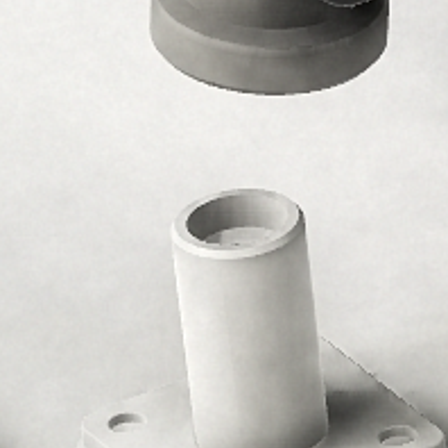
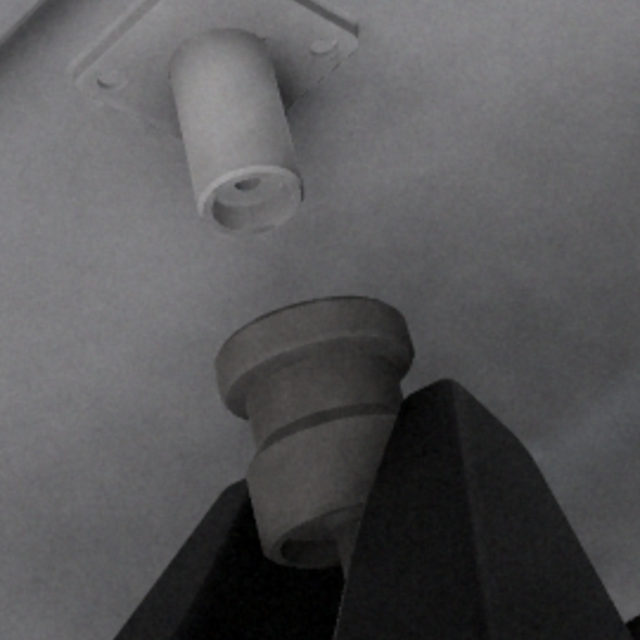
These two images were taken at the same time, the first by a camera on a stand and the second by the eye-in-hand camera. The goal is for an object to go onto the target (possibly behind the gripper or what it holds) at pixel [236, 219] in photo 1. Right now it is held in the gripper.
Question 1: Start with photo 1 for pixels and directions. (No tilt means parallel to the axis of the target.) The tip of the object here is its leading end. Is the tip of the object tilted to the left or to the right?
The tip is tilted to the left.

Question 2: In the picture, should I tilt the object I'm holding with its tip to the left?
No

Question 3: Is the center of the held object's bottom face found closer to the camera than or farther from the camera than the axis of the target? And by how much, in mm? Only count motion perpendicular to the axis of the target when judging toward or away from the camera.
Farther, 1 mm

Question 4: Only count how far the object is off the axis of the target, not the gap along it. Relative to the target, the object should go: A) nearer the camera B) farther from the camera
A

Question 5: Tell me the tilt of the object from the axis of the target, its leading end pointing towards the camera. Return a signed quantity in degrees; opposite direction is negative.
-1

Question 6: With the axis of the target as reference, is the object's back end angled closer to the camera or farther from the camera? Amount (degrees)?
Closer, 1°

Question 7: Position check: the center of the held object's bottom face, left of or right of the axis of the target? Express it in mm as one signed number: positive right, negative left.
+3

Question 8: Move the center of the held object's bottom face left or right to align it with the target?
Left

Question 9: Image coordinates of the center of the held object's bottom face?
(268, 40)

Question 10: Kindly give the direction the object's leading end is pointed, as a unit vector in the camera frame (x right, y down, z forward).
[-0.04, 0.87, 0.48]

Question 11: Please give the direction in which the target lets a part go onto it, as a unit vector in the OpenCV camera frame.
[0.10, 0.88, 0.47]

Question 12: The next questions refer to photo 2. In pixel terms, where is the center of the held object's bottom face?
(309, 341)

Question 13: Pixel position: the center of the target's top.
(252, 204)

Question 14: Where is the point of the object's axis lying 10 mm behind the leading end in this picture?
(340, 466)

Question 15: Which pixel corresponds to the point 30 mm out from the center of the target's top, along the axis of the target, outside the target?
(335, 556)

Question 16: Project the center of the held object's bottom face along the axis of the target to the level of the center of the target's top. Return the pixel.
(279, 221)

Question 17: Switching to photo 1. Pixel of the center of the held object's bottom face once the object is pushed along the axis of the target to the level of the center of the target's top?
(287, 204)

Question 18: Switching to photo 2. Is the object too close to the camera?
No.
